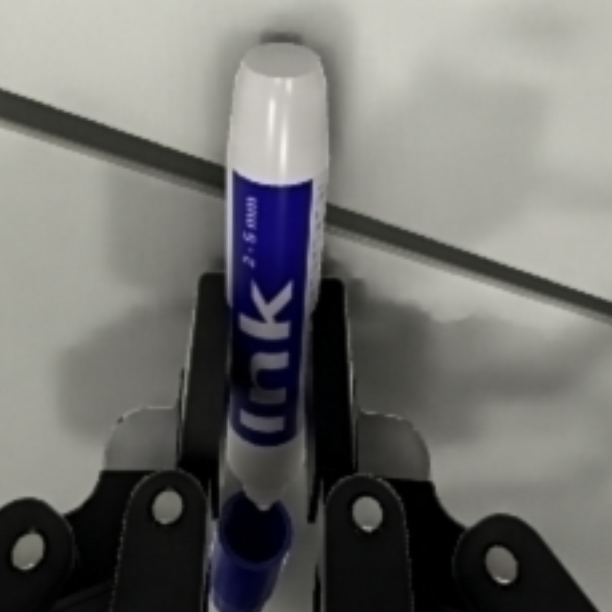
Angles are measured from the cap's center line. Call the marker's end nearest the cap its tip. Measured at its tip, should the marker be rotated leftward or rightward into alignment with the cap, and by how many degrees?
Leftward, 8°
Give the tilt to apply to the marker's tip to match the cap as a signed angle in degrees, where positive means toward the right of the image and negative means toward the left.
-8°
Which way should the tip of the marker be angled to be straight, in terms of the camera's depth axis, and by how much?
Toward the camera, 3°
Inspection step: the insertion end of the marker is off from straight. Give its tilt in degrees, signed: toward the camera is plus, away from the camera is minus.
-3°
